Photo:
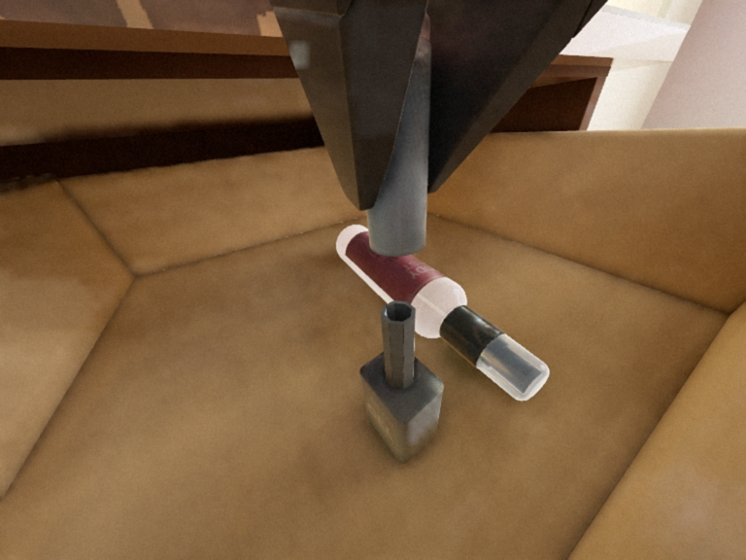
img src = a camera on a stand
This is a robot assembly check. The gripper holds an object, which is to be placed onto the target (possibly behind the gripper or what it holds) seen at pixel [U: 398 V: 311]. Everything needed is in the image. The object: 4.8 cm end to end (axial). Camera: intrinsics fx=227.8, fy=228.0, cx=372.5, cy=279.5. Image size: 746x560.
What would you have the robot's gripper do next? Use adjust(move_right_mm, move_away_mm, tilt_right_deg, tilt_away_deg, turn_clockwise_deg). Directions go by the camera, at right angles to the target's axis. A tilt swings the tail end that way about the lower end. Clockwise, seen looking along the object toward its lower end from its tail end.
adjust(-0.2, -3.3, 1, -1, 0)
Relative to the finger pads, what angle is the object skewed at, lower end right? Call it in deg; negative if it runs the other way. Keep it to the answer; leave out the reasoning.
0.0
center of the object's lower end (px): [397, 243]
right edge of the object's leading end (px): [425, 242]
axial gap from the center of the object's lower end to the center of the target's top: 0.0254 m
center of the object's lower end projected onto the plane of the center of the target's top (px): [398, 305]
